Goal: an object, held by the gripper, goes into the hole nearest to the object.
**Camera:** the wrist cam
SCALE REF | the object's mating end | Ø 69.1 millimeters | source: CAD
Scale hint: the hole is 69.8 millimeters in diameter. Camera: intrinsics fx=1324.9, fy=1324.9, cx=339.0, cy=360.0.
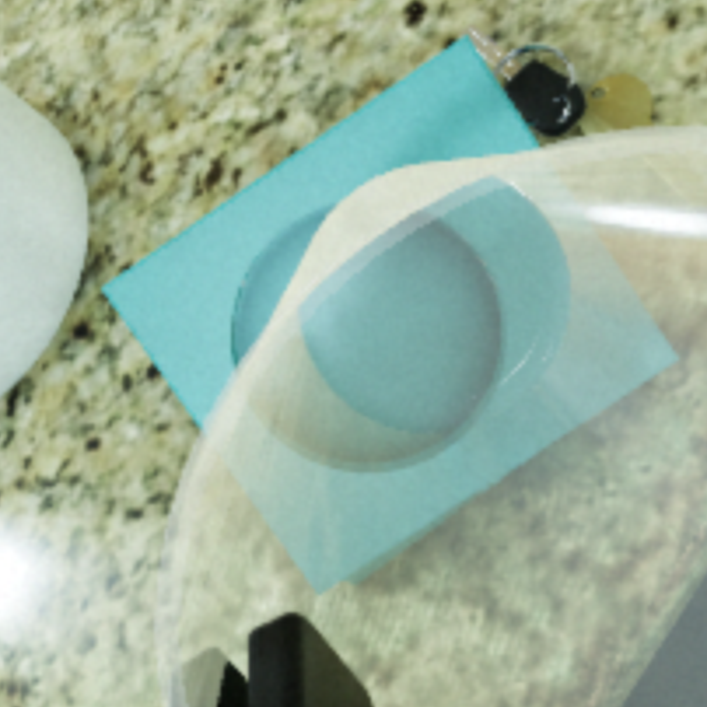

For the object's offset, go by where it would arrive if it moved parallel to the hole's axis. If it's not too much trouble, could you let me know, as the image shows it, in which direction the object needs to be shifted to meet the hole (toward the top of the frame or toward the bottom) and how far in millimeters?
Toward the bottom of the frame, 11 mm

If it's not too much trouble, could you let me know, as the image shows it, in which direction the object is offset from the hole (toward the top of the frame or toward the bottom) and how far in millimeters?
Toward the top of the frame, 11 mm

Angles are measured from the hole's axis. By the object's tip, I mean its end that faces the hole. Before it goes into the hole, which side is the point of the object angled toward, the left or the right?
It's angled toward the left.

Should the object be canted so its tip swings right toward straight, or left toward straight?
Right

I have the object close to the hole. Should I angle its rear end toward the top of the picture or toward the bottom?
Top

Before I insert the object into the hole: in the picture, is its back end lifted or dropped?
Dropped

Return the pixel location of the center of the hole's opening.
[368, 338]

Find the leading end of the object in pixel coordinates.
[432, 298]

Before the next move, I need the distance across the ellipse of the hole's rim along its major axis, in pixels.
276 px

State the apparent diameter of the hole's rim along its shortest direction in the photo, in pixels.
272 px

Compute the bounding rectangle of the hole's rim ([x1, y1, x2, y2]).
[230, 199, 506, 473]

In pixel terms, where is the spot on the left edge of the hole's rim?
[230, 338]

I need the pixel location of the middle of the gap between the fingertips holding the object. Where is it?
[272, 681]

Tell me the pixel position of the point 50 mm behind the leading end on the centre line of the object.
[464, 344]

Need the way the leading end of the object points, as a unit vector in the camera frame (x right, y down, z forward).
[-0.06, -0.24, 0.97]

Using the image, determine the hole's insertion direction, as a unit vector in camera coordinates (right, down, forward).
[0.01, -0.14, 0.99]

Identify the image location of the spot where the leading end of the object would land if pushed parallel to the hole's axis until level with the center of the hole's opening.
[431, 296]
